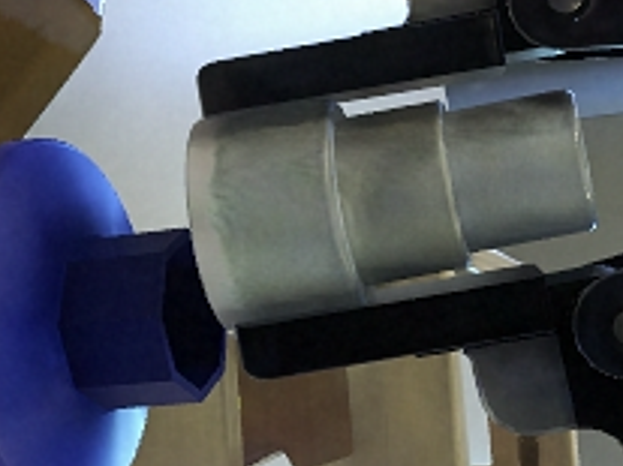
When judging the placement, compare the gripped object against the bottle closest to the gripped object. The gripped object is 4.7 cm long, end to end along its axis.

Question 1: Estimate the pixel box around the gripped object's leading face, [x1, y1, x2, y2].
[183, 120, 246, 333]
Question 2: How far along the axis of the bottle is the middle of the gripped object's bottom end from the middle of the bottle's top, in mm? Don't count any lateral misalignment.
5.2 mm
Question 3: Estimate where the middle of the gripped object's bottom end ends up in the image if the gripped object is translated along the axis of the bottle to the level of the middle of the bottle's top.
(179, 230)
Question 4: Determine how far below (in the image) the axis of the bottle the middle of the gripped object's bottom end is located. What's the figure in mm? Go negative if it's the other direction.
-10.9
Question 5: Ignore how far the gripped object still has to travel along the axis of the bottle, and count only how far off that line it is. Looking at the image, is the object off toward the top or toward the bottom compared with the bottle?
It's off toward the top of the image.
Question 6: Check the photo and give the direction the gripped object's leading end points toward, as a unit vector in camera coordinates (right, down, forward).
[-0.96, 0.18, 0.20]
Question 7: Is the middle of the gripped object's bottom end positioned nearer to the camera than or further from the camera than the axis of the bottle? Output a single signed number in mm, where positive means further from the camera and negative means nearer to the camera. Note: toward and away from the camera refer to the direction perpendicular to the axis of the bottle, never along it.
-2.3
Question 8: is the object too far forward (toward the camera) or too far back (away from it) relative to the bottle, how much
too far forward, 2.3 mm
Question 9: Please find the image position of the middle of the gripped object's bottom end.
(216, 226)
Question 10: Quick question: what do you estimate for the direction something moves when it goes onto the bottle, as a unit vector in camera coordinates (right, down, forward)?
[-0.93, 0.14, 0.35]
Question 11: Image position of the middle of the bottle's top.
(195, 314)
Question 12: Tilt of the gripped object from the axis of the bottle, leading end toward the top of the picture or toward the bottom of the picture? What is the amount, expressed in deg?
Down, 3°
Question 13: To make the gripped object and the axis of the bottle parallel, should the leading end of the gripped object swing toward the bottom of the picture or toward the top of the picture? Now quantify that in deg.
Up, 3°
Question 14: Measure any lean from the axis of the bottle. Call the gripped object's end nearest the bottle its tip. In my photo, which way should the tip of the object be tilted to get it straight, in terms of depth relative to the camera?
Away from the camera
